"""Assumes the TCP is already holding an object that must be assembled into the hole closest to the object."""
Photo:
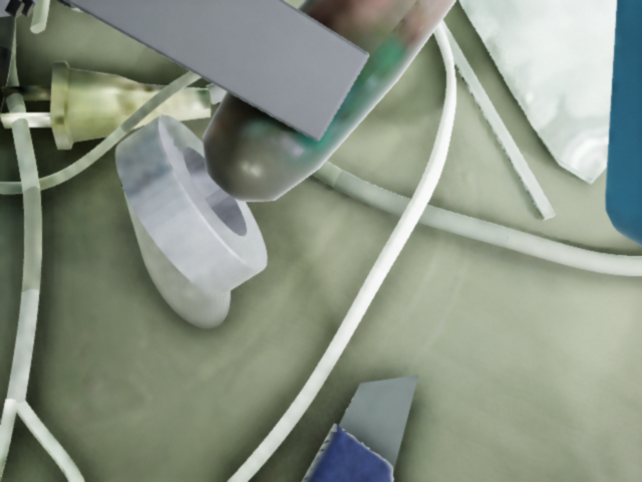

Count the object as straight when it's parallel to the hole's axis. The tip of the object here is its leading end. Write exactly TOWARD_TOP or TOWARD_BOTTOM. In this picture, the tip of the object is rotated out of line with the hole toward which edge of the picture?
TOWARD_BOTTOM
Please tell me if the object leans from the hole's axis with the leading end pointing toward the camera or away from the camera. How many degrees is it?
2.0 degrees away
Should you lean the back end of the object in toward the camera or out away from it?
away
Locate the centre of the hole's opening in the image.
[216, 191]
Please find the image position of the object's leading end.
[223, 186]
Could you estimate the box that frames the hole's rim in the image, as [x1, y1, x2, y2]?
[182, 146, 246, 236]
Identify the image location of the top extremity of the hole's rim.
[185, 146]
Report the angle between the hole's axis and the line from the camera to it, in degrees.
75.9
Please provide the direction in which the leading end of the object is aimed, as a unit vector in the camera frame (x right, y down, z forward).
[-0.67, 0.71, 0.22]
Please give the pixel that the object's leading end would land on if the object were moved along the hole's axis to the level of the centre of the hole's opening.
[215, 192]
